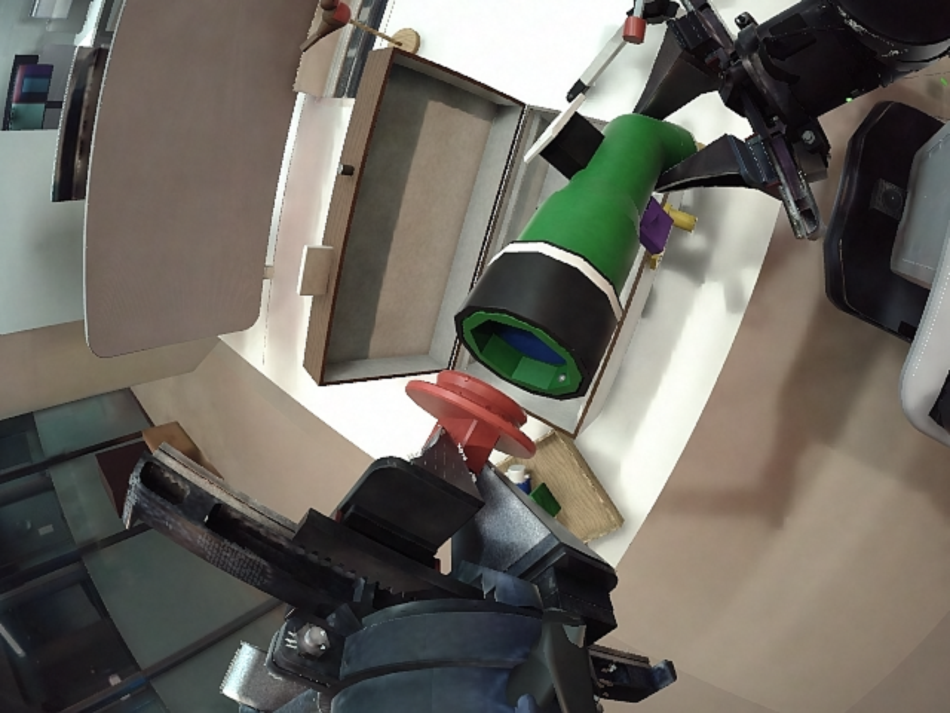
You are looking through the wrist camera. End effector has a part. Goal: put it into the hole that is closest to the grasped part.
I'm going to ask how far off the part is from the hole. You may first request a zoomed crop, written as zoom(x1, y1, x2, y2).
zoom(390, 240, 640, 490)
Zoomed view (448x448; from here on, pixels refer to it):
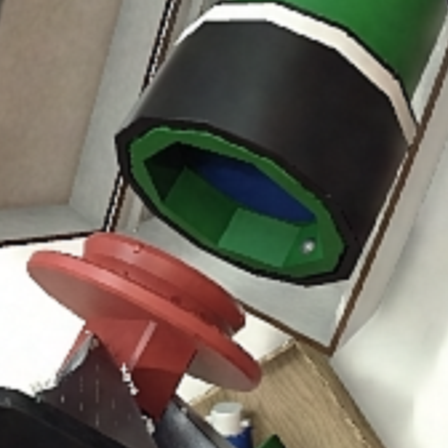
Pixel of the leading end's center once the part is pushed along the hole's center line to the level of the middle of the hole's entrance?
(204, 214)
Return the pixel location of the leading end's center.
(167, 278)
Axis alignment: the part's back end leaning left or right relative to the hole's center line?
right
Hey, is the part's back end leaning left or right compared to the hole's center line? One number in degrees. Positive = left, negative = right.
-2
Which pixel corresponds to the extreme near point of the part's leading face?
(178, 257)
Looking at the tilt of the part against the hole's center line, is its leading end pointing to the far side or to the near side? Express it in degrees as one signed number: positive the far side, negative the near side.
-5
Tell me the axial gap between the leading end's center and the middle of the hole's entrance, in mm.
18.1 mm
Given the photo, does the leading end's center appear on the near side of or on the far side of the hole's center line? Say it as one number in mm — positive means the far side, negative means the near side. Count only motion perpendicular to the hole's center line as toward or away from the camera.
10.2
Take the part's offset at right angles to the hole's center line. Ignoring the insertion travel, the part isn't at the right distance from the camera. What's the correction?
Bring it closer to the camera.
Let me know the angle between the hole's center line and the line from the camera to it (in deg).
65 deg
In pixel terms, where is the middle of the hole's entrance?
(232, 209)
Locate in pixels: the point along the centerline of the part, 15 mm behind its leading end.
(136, 336)
